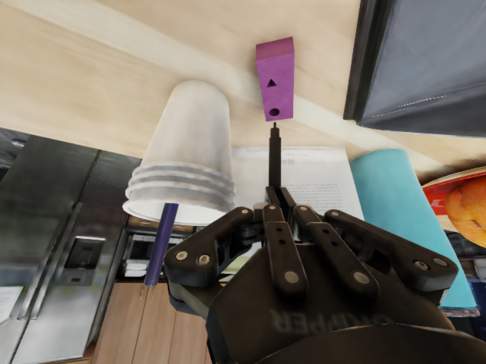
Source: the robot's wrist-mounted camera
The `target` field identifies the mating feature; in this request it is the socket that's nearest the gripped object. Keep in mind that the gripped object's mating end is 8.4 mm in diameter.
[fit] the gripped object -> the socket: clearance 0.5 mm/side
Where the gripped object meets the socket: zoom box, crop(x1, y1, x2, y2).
crop(220, 70, 320, 170)
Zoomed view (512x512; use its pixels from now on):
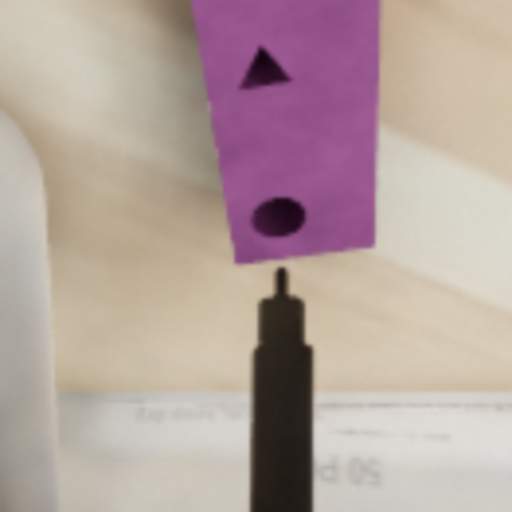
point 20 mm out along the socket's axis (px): [282, 309]

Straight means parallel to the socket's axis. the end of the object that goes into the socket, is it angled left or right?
right

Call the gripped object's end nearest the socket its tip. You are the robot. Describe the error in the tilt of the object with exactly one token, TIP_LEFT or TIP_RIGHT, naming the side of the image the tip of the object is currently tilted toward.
TIP_RIGHT
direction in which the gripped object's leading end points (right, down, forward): [0.03, -0.99, 0.11]
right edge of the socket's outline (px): [306, 215]
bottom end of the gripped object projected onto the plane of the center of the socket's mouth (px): [281, 255]

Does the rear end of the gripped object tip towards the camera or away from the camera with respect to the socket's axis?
away

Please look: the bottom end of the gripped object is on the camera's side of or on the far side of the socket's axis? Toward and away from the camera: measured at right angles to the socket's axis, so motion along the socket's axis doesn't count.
far side

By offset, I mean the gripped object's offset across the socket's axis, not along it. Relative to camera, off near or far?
Far
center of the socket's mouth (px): [278, 218]
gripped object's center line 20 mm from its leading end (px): [280, 373]
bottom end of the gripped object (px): [281, 268]
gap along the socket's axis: 2.9 mm
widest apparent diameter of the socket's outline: 56 px
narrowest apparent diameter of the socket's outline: 40 px
